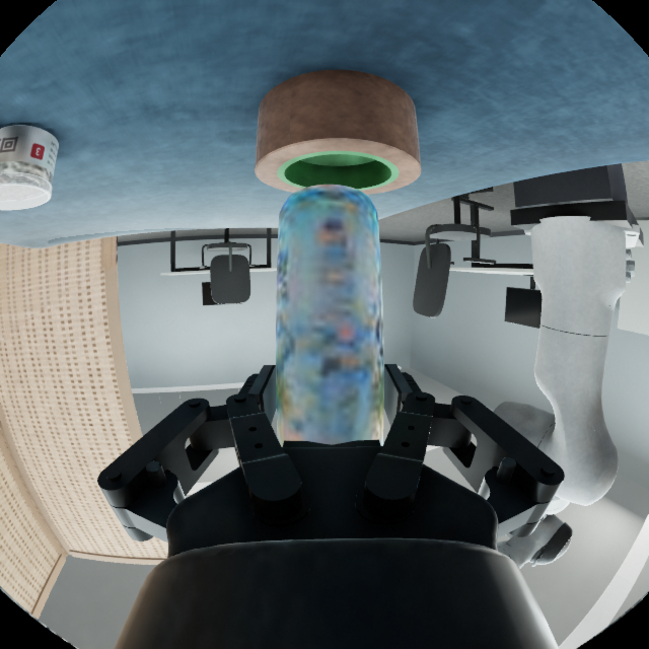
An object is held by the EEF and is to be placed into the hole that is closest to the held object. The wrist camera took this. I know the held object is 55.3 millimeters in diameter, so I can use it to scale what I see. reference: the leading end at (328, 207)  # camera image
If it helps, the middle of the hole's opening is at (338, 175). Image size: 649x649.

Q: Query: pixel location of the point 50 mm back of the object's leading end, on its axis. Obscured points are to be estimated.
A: (329, 292)

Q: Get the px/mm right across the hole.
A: 1.7

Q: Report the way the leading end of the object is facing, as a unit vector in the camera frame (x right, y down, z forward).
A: [-0.01, -1.00, 0.09]

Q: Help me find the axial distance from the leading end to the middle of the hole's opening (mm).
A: 19.3 mm

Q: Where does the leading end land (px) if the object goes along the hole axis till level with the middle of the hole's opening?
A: (328, 176)

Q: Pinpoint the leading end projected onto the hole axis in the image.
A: (338, 206)

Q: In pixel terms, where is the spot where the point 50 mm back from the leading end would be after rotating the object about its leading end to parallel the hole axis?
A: (328, 293)

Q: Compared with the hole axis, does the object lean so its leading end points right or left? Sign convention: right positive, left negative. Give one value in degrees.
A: -1

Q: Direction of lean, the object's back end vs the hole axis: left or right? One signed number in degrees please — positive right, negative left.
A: 1

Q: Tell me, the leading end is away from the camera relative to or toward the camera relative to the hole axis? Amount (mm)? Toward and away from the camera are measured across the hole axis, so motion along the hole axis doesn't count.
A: away, 1.7 mm

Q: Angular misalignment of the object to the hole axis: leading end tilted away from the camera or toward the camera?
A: away

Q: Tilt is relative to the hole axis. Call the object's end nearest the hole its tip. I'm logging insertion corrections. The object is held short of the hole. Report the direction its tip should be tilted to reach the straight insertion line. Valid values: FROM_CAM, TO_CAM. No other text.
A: TO_CAM
